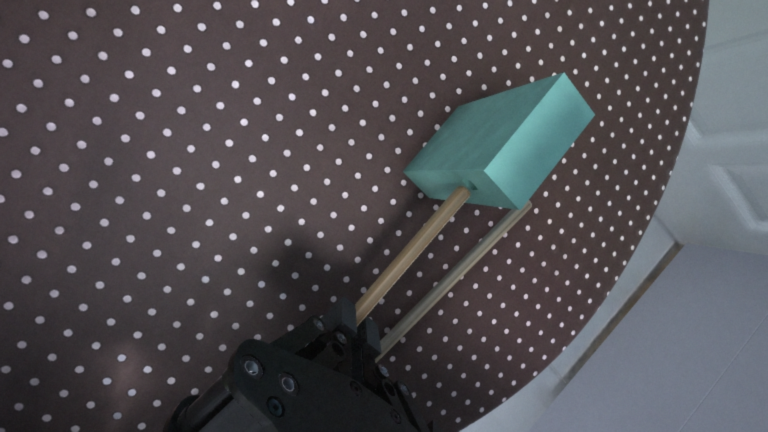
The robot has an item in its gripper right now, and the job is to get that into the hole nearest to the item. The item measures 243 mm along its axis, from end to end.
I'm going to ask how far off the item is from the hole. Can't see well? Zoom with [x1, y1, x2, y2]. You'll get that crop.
[410, 150, 510, 250]
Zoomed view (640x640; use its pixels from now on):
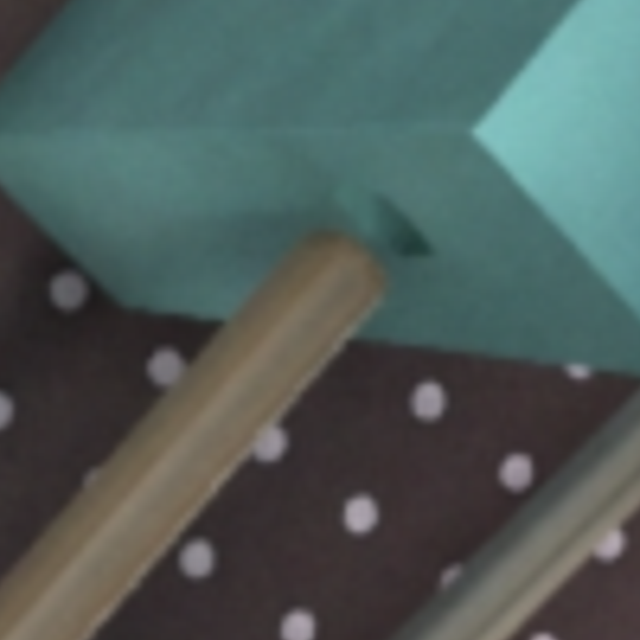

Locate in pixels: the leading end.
(357, 248)

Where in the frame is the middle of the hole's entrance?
(381, 220)

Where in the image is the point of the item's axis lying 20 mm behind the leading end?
(159, 477)

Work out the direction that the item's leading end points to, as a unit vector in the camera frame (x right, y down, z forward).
[0.66, -0.75, 0.07]

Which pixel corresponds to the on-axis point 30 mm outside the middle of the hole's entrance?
(93, 574)

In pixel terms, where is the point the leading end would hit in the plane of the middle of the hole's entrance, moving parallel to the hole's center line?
(375, 227)

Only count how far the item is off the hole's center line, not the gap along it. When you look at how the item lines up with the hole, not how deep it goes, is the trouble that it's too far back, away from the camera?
Yes

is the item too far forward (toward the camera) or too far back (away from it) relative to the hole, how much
too far back, 2 mm

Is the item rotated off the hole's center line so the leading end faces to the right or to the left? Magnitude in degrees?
2 degrees right

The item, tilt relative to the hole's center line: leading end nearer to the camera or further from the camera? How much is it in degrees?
4 degrees nearer

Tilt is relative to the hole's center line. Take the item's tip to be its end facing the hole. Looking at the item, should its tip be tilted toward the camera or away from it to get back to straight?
away
